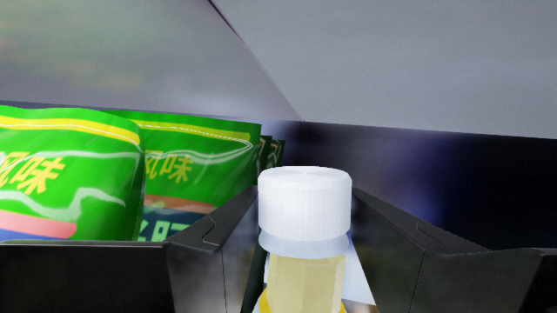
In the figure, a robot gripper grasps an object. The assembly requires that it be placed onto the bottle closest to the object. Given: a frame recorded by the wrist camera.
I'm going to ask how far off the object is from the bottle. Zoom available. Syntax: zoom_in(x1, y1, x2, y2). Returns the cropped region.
zoom_in(220, 140, 380, 300)
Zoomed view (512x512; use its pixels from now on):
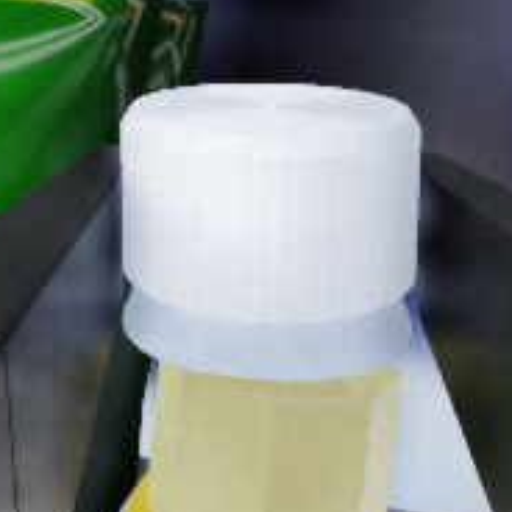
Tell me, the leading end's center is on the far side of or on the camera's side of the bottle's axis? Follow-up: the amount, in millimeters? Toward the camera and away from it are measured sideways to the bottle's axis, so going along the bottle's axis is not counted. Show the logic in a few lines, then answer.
Leading end at (265, 307), bottle at (278, 352)
Gap along the axis ≈ 6.6 mm
Pushed straight on, it lands at (260, 357)
Its miss has a component of 7.7 px towards the camera
Scale that way ≈ 2.88 px/mm
Offset = 7.7 / 2.88 = 2.7 mm
Answer: Camera's side, 2.7 mm
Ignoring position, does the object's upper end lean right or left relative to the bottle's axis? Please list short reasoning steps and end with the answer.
Leading end at (265, 307)
20 mm back along its center line: (267, 155)
If it were straight, that would be at (280, 152)
The difference has a component of 12.3 px left
At about 7.94 px/mm, that's 12.3 / 7.94 = 1.5 mm
Its upper end leans asin(1.5 / 20) = 4° that way, so its leading end points right
Answer: Left
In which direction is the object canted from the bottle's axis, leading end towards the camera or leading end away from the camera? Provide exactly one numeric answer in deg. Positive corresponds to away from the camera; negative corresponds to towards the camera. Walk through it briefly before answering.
If it were straight, the object would be seen about 72° from end-on
It's seen about 66° from end-on
Its upper end leans 72 - 66 = 6° towards the camera, so its leading end points away from the camera
Answer: 6
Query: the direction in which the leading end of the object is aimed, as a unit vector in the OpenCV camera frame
[0.00, 0.99, 0.12]
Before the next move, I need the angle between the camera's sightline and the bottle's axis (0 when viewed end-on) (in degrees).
70 degrees
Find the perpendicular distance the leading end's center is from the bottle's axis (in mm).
3.5 mm
